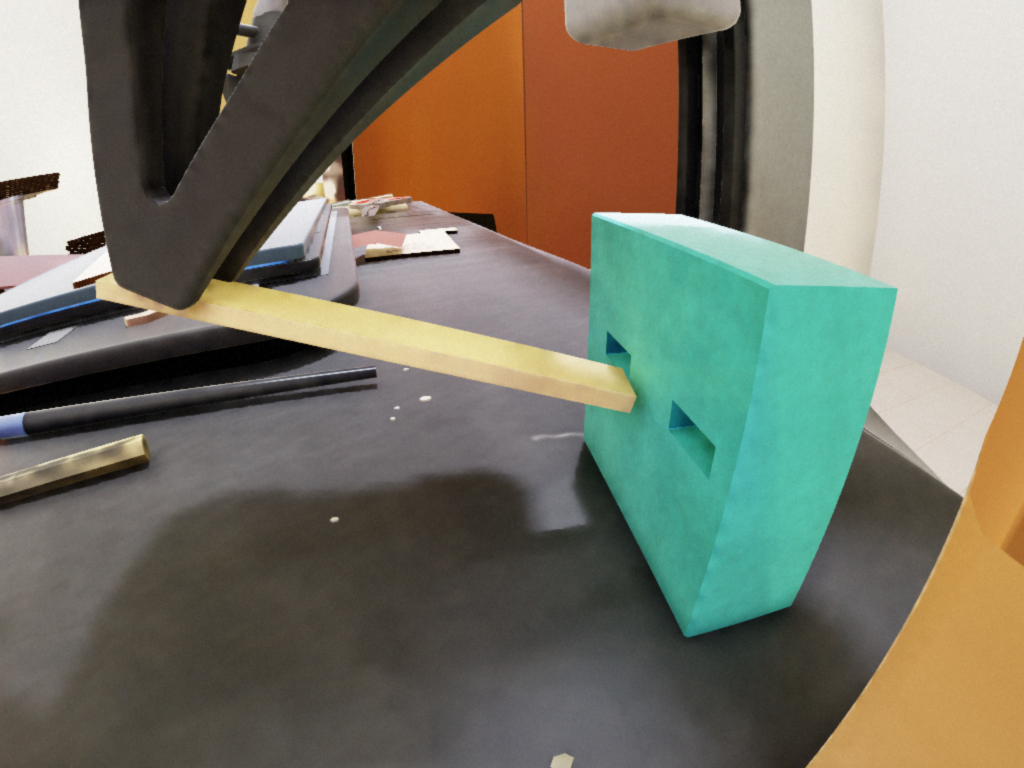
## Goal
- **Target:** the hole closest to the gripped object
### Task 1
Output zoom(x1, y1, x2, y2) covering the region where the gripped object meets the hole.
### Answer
zoom(380, 170, 730, 520)
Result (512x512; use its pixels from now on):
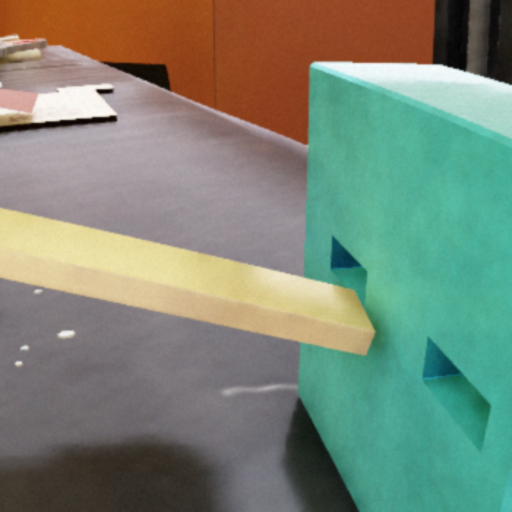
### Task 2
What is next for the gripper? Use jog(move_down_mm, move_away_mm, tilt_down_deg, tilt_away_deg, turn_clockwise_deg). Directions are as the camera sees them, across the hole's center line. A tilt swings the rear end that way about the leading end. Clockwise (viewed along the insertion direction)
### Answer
jog(-6.0, 6.1, 17, 4, -2)
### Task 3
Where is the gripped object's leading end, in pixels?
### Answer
(362, 321)
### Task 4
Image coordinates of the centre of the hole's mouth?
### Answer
(347, 270)
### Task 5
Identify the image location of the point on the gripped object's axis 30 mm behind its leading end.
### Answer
(95, 260)
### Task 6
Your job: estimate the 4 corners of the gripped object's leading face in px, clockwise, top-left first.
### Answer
(354, 289), (381, 332), (370, 357), (345, 312)
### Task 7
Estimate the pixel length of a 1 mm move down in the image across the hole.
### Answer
8.4
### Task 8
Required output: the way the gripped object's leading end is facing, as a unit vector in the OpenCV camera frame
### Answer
[0.96, 0.21, 0.19]
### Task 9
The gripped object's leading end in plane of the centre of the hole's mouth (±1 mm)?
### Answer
yes
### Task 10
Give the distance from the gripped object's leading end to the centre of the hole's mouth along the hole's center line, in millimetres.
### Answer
0.9 mm
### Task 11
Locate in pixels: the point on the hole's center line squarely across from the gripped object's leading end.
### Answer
(340, 271)
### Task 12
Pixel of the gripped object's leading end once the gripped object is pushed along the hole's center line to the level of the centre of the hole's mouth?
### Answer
(370, 321)
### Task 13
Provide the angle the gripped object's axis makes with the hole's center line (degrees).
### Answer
17°
